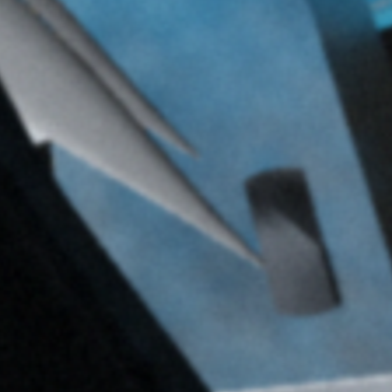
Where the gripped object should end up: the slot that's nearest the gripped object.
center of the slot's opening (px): (290, 239)
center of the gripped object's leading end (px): (231, 210)
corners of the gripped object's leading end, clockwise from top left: (195, 158), (201, 154), (269, 266), (263, 270)
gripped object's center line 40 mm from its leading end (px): (47, 63)
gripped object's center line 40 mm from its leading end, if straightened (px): (46, 59)
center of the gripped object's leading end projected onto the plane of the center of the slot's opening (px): (276, 246)
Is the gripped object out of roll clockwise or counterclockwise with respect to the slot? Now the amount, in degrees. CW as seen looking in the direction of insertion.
counterclockwise, 18°
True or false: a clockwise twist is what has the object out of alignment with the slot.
False
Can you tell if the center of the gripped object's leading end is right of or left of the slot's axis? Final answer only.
left
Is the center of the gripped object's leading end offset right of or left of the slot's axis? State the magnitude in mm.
left, 1.7 mm
